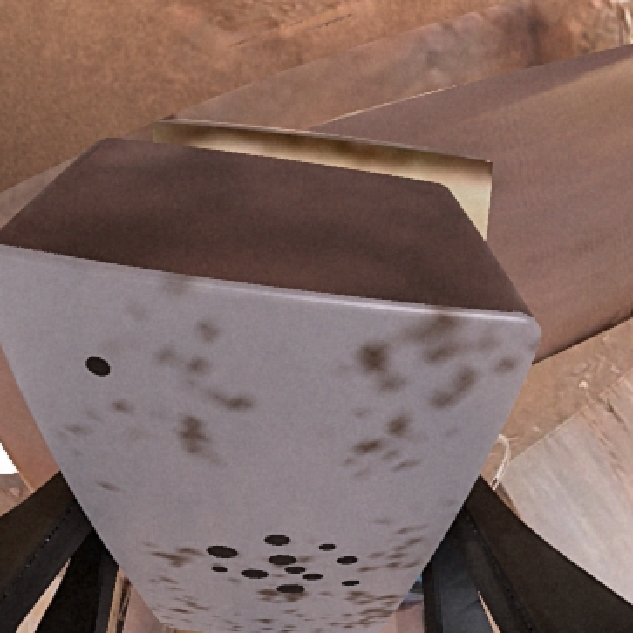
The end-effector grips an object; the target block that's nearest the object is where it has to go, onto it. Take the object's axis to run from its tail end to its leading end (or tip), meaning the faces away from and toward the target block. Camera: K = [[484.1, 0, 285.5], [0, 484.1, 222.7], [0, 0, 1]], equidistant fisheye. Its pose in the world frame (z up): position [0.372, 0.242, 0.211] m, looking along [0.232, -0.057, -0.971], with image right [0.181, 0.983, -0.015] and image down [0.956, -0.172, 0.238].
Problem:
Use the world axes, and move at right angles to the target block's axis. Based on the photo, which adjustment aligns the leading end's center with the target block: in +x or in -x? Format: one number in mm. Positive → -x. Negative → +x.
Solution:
-10.4

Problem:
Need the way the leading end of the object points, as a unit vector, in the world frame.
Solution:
[-0.23, 0.04, -0.97]

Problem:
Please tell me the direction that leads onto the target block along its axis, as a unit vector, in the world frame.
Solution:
[0.00, 0.00, -1.00]

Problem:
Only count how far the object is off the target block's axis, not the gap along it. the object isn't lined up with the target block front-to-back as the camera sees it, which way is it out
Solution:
forward, toward the camera

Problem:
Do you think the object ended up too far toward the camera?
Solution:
Yes

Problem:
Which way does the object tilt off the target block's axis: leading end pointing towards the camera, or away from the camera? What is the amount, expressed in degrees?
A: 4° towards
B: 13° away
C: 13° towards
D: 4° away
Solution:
C

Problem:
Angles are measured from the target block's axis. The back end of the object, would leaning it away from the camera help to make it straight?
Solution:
No
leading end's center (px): (271, 417)
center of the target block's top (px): (319, 356)
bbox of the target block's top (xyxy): [151, 126, 495, 503]
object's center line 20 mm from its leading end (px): (268, 491)
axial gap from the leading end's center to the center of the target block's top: 43.1 mm
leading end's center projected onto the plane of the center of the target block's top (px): (277, 333)
